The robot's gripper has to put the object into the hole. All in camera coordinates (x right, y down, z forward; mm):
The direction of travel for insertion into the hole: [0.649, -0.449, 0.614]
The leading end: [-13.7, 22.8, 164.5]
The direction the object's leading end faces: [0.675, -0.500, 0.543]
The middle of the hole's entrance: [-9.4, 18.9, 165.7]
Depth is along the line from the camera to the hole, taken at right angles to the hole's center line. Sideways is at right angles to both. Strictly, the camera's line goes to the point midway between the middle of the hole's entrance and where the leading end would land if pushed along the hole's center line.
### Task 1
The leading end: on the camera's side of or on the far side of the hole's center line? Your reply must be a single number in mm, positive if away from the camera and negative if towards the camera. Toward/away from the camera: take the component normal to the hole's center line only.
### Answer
3
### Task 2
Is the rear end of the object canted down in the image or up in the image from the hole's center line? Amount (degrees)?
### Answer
Down, 1 deg
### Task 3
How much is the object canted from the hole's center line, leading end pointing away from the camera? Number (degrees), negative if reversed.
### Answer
-5
